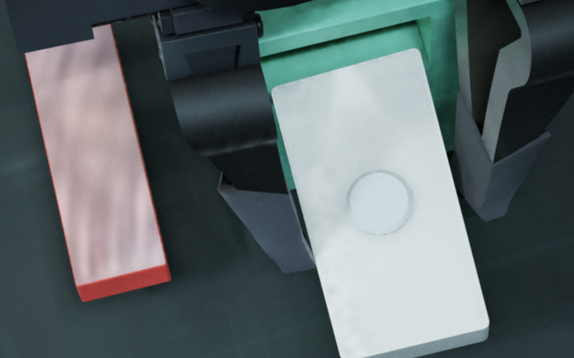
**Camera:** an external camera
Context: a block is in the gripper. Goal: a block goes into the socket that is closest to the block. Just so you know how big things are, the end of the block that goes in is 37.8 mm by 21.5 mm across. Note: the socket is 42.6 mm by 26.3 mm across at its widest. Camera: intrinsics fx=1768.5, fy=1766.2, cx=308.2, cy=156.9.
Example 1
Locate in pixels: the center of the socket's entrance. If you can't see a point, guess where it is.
[347, 62]

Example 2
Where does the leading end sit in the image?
[347, 76]

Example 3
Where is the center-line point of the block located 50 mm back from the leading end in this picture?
[394, 268]

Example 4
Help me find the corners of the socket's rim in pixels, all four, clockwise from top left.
[259, 57], [430, 16], [430, 68], [269, 107]

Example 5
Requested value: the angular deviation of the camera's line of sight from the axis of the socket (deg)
61°

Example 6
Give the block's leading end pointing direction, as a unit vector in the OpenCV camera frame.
[-0.22, -0.94, 0.25]

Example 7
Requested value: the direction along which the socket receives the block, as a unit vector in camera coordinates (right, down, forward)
[-0.23, -0.87, 0.44]

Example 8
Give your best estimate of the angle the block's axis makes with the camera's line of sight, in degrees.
73°

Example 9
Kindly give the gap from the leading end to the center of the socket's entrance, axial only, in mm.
2 mm

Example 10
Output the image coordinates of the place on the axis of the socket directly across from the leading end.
[350, 70]

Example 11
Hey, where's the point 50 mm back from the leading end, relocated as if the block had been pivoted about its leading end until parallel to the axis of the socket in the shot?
[398, 254]

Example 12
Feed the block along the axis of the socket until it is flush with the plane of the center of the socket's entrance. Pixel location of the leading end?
[345, 68]

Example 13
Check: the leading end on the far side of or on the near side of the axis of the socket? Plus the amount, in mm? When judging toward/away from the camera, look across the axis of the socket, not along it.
far side, 3 mm

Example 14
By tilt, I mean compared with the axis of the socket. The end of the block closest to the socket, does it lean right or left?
It leans right.

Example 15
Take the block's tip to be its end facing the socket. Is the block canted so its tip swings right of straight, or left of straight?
Right

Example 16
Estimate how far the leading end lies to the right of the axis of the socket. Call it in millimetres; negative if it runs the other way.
-1

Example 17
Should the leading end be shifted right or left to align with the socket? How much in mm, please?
right, 1 mm

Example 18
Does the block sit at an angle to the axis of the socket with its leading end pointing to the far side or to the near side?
near side

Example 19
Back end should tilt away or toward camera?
toward

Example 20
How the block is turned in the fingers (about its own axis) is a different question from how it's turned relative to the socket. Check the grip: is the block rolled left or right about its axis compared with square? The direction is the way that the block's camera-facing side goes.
left

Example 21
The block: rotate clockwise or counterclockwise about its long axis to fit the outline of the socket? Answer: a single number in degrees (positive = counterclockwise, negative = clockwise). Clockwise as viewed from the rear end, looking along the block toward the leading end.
-4
